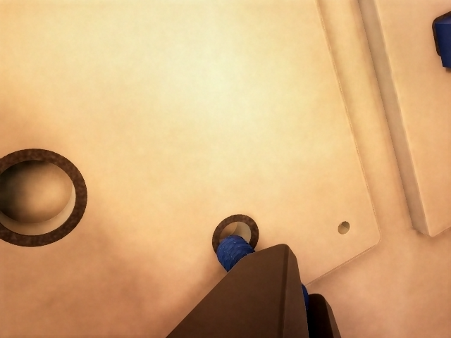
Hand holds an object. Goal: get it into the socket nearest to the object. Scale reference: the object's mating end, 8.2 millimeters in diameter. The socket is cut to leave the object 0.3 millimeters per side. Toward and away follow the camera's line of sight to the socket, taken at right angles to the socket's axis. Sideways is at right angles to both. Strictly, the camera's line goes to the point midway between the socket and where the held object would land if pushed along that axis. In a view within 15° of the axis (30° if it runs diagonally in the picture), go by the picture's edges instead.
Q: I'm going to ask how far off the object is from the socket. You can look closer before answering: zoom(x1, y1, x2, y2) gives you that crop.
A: zoom(180, 190, 280, 290)
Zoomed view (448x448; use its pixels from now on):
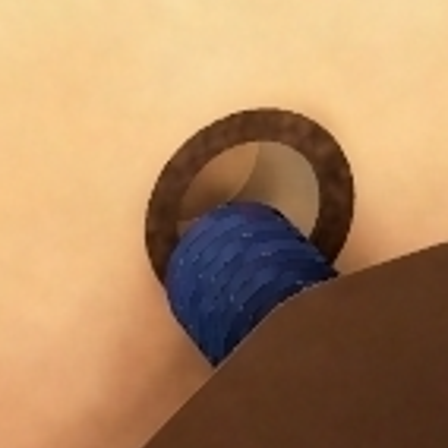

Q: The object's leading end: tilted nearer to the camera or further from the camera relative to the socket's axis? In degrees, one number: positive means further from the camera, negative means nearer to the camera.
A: -1

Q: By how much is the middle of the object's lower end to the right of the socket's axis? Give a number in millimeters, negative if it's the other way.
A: -3

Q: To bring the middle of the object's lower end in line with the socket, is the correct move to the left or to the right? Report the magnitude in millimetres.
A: Right, 3 mm

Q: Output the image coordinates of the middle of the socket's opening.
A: [251, 215]

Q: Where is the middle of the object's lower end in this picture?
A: [231, 267]

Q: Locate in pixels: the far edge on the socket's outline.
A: [297, 264]

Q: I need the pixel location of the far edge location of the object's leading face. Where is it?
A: [274, 312]

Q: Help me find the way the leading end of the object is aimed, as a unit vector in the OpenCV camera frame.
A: [-0.35, -0.29, 0.89]

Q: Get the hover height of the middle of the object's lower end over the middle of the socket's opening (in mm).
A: 2 mm

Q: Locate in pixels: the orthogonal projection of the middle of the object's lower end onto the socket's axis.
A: [267, 231]

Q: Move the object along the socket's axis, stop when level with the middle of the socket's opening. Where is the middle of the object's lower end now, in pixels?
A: [216, 251]
